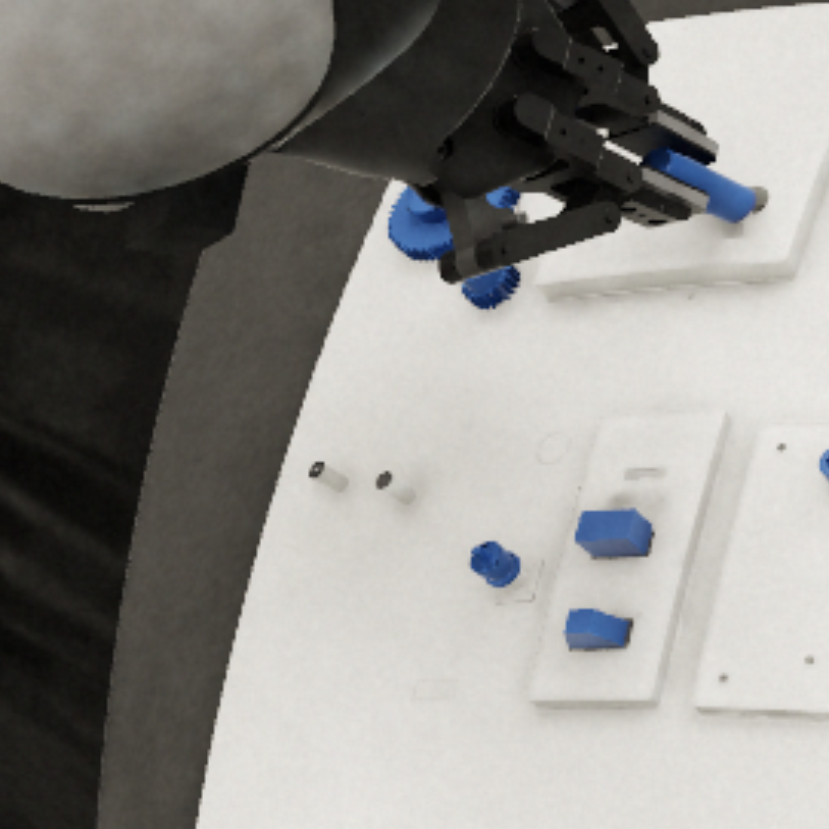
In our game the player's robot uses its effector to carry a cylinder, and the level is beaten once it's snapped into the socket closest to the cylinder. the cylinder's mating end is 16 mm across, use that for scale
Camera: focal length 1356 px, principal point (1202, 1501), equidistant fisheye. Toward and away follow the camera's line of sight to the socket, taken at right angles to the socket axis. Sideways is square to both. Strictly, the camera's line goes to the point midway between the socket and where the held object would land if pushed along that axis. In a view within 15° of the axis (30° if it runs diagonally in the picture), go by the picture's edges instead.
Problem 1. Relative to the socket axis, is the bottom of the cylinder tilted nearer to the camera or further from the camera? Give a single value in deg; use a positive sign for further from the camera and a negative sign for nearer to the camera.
3
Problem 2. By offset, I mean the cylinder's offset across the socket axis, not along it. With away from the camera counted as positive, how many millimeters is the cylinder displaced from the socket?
-5 mm
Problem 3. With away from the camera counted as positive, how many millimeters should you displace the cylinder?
5 mm
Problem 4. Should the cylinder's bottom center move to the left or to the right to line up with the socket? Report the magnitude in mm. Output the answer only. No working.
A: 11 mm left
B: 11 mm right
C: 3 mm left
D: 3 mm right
D
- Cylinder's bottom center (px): (739, 205)
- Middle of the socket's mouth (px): (747, 202)
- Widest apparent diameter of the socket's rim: 46 px
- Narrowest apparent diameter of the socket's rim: 28 px
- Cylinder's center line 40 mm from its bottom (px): (671, 173)
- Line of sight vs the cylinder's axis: 45°
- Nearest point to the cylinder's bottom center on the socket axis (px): (742, 193)
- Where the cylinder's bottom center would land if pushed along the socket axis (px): (744, 213)
